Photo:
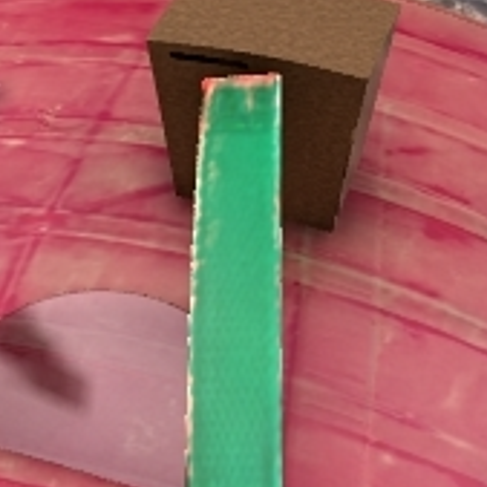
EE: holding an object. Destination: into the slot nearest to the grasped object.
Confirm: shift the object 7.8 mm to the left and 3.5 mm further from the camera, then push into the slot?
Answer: No. Swing the object's tail end 16 degrees to the left and 8 degrees further from the camera, pivoting on its leading end. Roll it 7 degrees clockwise, as seen from its tail end. Then make that move, and push it straight in.
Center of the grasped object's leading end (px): (241, 77)
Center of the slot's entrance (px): (208, 59)
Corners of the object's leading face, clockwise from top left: (204, 79), (278, 73), (278, 76), (205, 81)
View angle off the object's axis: 41 degrees
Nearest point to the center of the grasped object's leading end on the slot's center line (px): (201, 72)
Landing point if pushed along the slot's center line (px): (248, 64)
